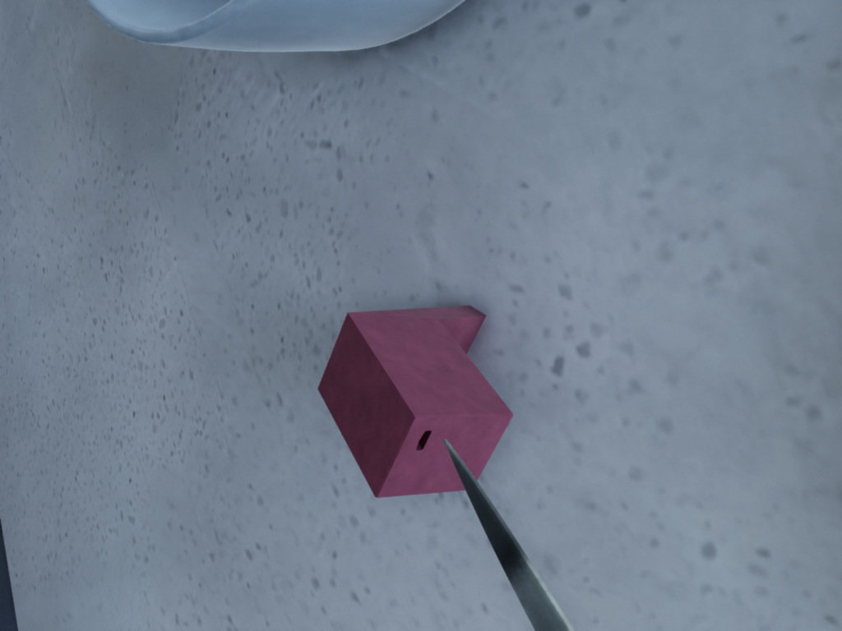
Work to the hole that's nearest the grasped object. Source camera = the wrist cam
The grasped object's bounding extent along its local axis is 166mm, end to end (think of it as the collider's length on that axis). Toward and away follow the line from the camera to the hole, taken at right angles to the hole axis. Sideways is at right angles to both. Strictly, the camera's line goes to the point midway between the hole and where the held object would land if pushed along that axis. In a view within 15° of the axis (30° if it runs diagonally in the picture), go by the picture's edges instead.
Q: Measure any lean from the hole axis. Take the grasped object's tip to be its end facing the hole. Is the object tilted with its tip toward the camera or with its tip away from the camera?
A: It's tilted 3° with its tip away from the camera.
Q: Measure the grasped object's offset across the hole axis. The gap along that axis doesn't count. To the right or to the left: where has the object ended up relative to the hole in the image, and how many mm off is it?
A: To the right, 4 mm
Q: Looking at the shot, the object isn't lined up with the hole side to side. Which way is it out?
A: Right
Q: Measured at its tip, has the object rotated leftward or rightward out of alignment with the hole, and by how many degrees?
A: Rightward, 4°
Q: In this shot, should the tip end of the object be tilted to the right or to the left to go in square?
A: It should be tilted to the left.
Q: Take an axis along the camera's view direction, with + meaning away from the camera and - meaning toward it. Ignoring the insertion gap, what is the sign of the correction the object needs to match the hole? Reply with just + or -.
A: +
